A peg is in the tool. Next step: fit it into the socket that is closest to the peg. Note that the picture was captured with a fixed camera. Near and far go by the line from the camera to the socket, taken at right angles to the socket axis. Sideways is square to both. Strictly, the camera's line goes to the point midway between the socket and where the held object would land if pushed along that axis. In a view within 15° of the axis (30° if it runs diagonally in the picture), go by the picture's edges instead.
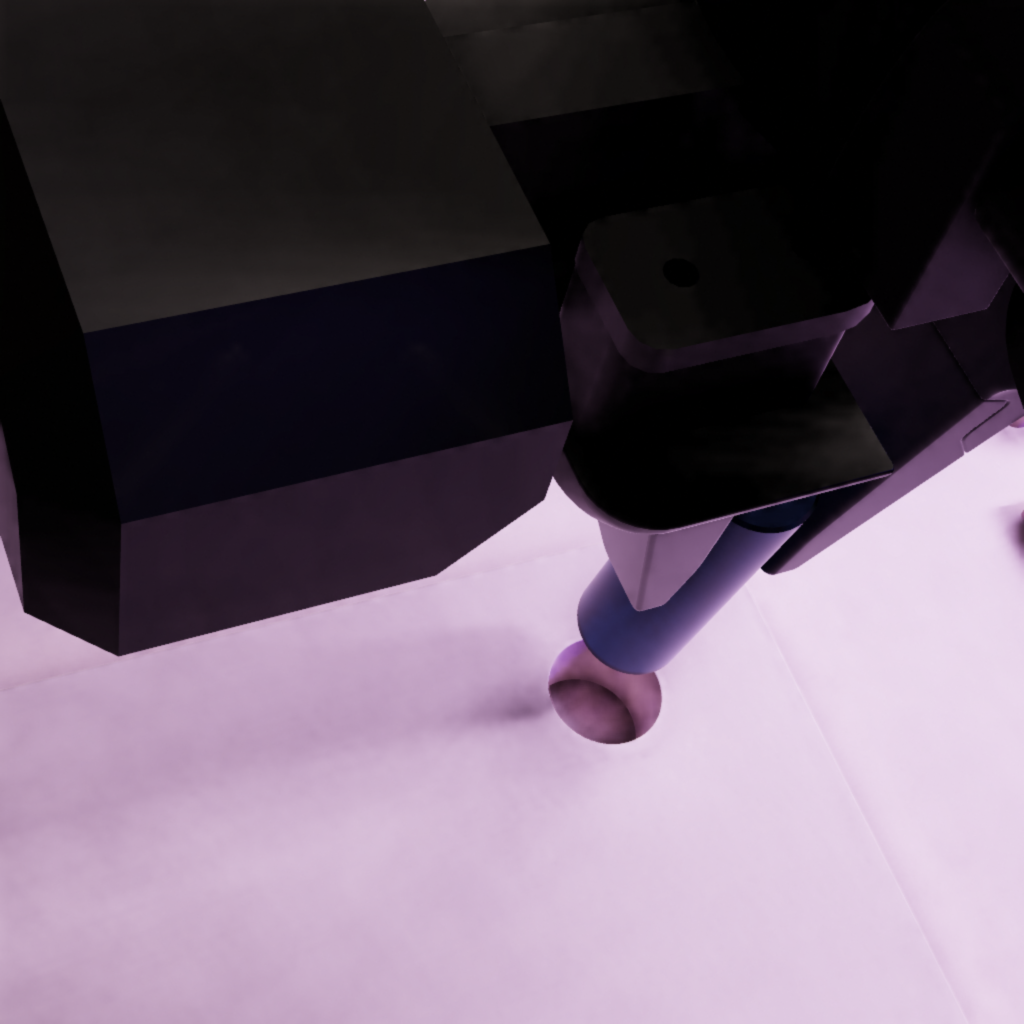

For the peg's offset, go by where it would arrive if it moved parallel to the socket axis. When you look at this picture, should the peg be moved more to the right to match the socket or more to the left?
right
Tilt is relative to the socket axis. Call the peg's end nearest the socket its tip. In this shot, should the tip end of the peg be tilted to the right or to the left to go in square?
It should be tilted to the right.
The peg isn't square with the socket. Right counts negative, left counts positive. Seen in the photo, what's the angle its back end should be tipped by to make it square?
5°
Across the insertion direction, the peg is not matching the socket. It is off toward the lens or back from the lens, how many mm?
Back from the lens, 3 mm.
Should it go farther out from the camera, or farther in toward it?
Farther in toward the camera, 3 mm.
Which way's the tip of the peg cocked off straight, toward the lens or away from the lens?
Away
